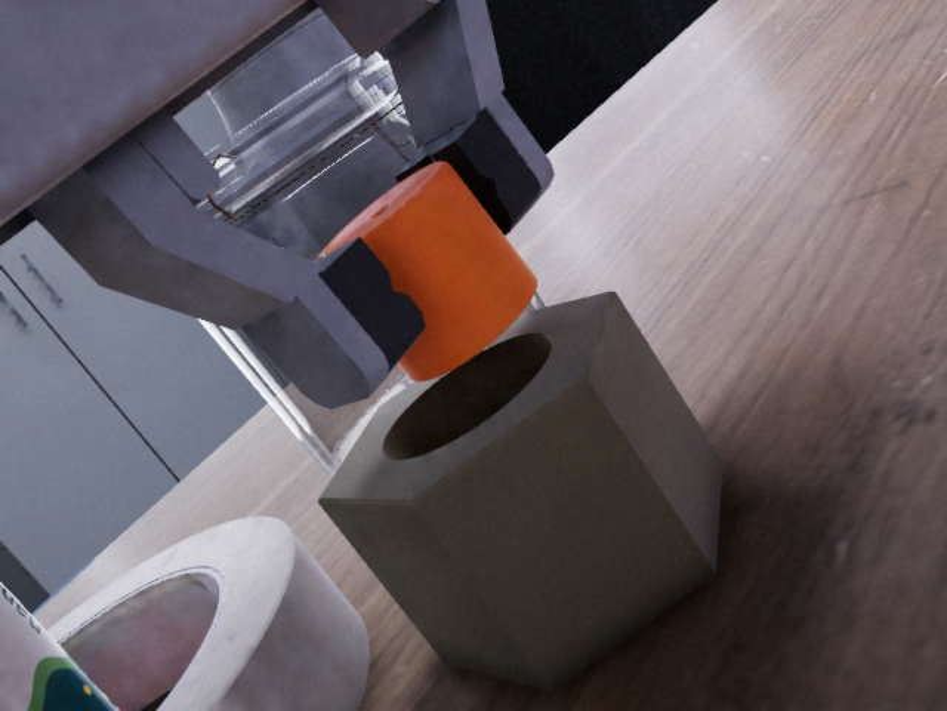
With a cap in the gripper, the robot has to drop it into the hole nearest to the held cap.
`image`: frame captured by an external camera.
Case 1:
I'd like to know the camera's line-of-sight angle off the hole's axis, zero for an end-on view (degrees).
73
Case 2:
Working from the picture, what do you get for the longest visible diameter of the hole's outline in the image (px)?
203
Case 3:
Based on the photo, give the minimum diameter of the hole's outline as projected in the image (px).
61
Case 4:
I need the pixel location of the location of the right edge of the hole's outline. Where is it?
(548, 335)
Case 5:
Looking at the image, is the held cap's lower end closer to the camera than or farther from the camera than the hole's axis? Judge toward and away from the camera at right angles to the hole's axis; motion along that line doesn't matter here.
Farther
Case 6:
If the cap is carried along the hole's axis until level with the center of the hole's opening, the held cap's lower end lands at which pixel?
(494, 359)
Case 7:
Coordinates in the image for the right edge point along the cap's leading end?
(535, 276)
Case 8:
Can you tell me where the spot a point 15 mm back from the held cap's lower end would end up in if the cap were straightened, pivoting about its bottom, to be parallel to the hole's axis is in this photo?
(420, 252)
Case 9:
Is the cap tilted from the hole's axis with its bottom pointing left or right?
Right
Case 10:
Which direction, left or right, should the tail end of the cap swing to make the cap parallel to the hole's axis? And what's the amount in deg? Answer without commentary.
4 degrees right
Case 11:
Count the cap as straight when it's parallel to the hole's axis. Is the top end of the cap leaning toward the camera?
Yes
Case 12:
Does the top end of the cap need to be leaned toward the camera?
No
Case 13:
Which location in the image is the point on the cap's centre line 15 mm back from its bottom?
(415, 256)
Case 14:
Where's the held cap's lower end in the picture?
(472, 327)
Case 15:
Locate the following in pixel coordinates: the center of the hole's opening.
(465, 393)
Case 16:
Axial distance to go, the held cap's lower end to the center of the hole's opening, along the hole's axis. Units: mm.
7 mm
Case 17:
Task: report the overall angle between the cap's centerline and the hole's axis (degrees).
5
